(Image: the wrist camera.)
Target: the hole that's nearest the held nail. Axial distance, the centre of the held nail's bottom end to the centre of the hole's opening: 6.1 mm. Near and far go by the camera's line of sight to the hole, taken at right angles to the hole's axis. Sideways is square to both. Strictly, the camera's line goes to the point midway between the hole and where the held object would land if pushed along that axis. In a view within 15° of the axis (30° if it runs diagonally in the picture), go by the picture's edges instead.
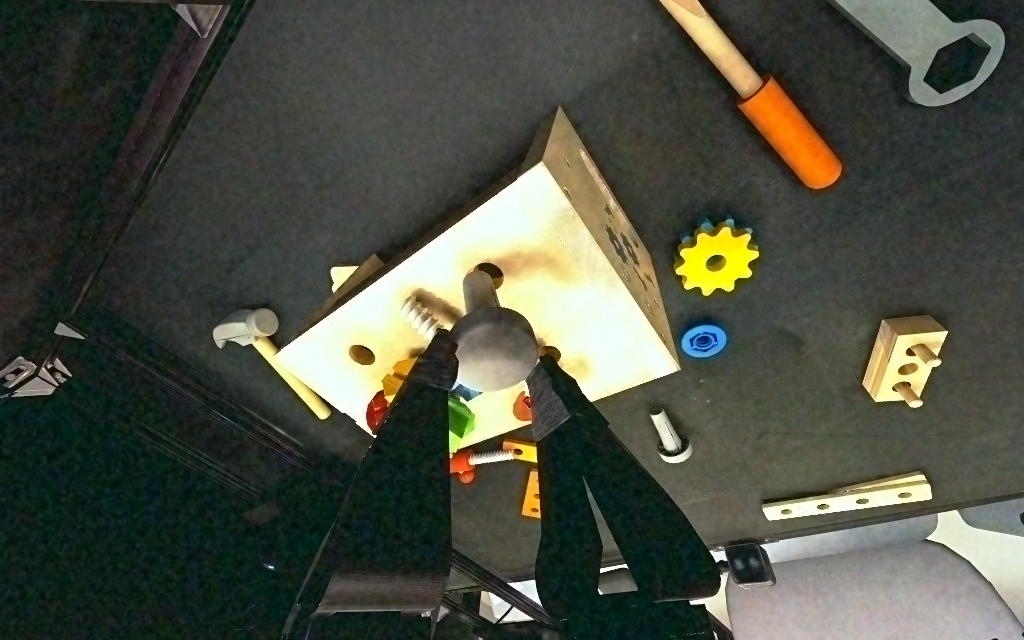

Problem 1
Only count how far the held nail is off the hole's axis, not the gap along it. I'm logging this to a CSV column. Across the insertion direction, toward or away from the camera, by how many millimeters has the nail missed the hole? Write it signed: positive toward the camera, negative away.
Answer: -2
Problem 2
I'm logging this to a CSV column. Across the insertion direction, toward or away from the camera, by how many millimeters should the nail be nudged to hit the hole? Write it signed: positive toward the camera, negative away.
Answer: 2
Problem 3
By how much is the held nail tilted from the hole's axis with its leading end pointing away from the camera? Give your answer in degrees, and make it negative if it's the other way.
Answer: +9
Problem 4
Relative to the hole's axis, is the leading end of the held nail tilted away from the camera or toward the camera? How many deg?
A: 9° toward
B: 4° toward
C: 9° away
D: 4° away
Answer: C
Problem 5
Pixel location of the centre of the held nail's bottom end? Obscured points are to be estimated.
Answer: (477, 283)
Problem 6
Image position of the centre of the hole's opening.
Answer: (487, 277)
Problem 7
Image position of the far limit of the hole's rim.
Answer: (482, 289)
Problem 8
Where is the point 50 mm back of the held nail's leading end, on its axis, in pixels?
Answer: (492, 351)
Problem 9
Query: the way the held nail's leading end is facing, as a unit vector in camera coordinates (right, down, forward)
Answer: [-0.18, -0.56, 0.81]
